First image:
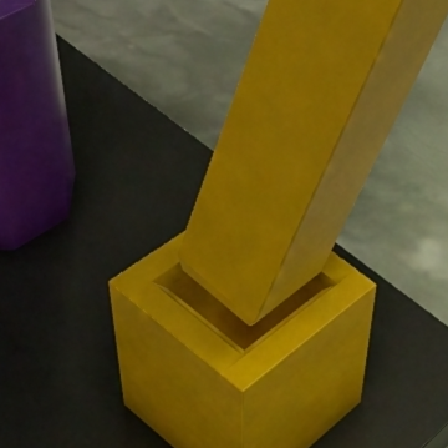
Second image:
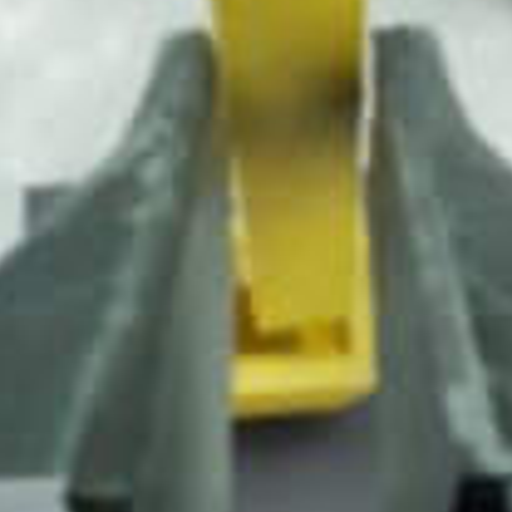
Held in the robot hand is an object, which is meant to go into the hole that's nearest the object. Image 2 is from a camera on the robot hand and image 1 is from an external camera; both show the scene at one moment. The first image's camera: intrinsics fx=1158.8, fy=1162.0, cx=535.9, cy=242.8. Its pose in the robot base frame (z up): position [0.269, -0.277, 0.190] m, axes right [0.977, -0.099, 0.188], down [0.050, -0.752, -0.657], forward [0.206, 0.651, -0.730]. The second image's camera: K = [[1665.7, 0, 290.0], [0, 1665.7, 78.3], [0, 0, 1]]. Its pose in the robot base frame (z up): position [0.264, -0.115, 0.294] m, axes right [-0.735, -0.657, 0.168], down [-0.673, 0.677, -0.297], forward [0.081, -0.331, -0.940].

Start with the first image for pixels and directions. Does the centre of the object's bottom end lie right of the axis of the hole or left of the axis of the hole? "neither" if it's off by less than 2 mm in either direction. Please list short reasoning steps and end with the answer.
Bottom at [245, 276], hole at [245, 282]
Gap along the axis ≈ 4.0 mm
Pushed straight in, it lands at [245, 294]
Its miss has a component of 0.7 px left
Scale that way ≈ 7.39 px/mm
Offset = 0.7 / 7.39 = 0.1 mm
So: neither
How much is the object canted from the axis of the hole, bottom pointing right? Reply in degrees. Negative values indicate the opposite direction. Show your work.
Bottom at [245, 276]
30 mm back along its center line: [311, 122]
If it were straight, that would be at [246, 113]
The difference has a component of 64.9 px right
At about 8.64 px/mm, that's 64.9 / 8.64 = 7.5 mm
Its rear end leans asin(7.5 / 30) = 14° that way, so its bottom points left
So: -14
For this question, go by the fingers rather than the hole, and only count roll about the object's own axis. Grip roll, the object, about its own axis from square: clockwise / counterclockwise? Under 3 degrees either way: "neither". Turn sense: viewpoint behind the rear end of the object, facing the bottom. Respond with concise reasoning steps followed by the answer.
Across its bottom, its midline runs from [209, 246] to [281, 306]
Square in the fingers, that would run from [215, 243] to [275, 310]
So it's rolled about 10° counterclockwise
So: Counterclockwise
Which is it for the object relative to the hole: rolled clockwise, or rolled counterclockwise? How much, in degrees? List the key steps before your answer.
Across its bottom, its midline runs from [209, 246] to [281, 306]
Matched to the hole, that would run from [212, 244] to [278, 308]
So it's rolled about 5° counterclockwise
So: 5 degrees counterclockwise
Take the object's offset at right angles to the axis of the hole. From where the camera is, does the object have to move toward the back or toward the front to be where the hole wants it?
back
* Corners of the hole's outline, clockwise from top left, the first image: [156, 281], [247, 219], [332, 283], [243, 352]
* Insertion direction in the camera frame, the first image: [-0.19, 0.66, 0.73]
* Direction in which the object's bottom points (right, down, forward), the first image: [-0.43, 0.63, 0.65]
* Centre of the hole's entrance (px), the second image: [284, 299]
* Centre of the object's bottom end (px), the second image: [299, 283]
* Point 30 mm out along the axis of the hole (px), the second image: [323, 259]
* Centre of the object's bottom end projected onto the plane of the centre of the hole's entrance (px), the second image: [294, 288]
